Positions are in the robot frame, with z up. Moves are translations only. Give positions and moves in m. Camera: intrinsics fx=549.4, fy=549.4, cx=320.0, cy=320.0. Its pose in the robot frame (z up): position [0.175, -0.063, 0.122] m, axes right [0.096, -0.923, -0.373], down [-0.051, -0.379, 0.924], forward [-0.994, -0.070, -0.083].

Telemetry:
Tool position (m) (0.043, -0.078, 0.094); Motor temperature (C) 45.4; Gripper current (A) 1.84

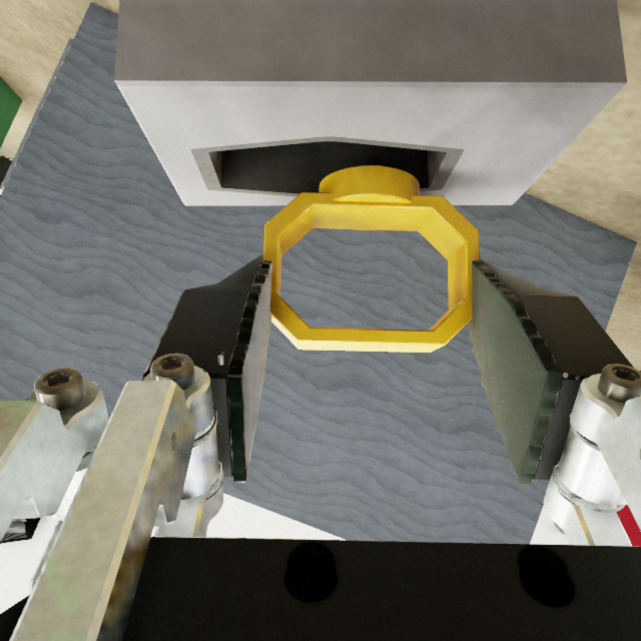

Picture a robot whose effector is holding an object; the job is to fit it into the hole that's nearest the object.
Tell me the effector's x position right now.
0.043 m
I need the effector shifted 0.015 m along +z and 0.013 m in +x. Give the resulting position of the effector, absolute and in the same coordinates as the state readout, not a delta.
(0.056, -0.078, 0.109)
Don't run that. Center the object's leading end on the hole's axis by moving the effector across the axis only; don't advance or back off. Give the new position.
(0.048, -0.068, 0.097)
